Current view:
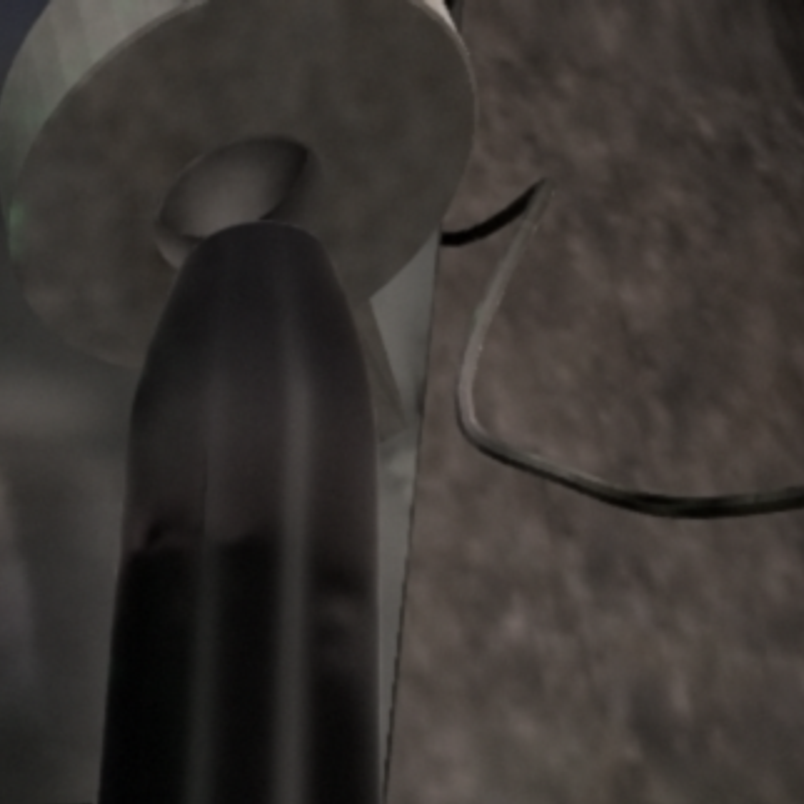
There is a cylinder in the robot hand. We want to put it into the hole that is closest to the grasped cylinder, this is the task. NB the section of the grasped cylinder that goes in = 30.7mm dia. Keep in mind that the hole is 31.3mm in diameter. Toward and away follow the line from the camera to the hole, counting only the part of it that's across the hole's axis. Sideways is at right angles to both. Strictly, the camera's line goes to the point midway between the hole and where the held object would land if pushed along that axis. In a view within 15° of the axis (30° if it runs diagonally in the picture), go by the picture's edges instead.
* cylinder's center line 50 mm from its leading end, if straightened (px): [330, 513]
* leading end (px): [254, 269]
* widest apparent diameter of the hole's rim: 183 px
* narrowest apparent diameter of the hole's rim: 125 px

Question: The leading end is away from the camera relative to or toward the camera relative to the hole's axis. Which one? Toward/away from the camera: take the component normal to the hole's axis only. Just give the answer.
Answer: toward

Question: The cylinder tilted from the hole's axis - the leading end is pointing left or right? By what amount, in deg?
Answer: right, 15°

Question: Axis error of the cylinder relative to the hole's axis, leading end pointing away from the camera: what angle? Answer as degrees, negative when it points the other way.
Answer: -1

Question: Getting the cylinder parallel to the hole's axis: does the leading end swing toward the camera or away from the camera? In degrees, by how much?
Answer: away, 1°
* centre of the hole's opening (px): [237, 209]
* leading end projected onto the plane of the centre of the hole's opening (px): [223, 169]
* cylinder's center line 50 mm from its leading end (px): [244, 534]
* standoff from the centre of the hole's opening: 24.2 mm
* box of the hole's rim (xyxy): [153, 133, 323, 276]
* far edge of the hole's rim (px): [255, 267]
